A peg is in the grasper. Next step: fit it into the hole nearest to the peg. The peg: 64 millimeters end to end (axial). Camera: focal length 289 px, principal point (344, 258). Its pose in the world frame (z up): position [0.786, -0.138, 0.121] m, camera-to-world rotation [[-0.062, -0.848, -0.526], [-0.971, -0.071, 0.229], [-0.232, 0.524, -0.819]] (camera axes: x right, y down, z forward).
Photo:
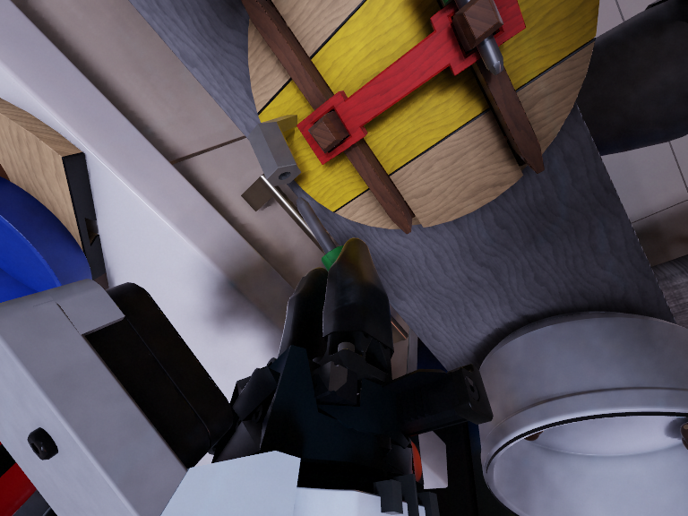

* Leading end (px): (298, 199)
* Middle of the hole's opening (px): (284, 175)
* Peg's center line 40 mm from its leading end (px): (333, 255)
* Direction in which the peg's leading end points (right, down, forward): [-0.53, -0.83, 0.18]
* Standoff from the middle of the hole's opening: 17 mm
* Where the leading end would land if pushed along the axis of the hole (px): (287, 174)
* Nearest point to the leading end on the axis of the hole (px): (295, 200)
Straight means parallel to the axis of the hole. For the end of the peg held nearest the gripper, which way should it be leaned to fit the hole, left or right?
left
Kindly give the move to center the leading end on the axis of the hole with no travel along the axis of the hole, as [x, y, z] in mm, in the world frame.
[-0.4, 1.5, 1.0]
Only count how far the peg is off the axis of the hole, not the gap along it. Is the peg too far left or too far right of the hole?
right
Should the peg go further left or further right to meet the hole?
left
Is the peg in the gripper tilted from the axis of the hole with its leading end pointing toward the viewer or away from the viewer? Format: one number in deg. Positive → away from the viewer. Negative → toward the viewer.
2
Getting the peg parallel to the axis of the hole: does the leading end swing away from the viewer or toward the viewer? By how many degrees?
Toward, 2°
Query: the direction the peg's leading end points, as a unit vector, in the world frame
[0.64, 0.61, -0.46]
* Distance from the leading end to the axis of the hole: 2 mm
